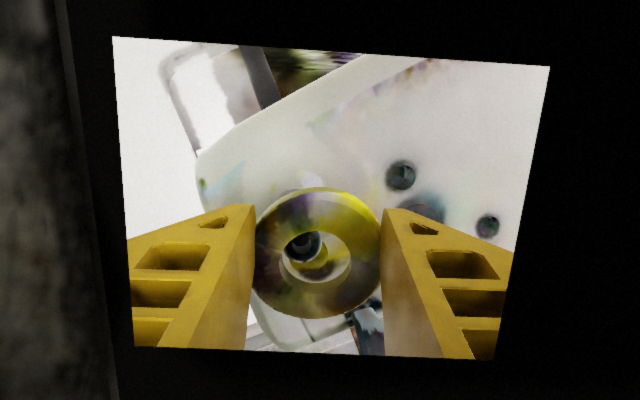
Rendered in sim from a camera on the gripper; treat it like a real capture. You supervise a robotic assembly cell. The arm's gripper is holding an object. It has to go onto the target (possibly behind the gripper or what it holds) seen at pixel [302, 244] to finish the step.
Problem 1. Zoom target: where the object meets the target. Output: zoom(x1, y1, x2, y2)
zoom(190, 140, 440, 390)
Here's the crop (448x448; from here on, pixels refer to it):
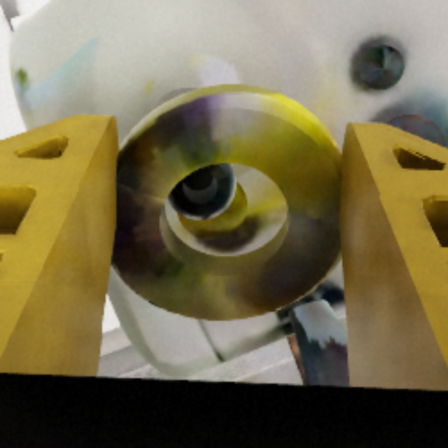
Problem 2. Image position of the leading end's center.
[223, 200]
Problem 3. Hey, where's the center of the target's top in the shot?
[201, 186]
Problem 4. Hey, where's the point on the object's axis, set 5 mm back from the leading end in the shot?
[222, 218]
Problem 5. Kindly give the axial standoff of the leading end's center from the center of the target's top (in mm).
7.6 mm
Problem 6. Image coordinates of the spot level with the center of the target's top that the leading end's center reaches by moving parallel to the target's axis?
[218, 183]
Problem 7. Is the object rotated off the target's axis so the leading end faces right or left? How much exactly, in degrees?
right, 9°
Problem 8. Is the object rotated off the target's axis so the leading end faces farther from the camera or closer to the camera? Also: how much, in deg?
closer, 7°
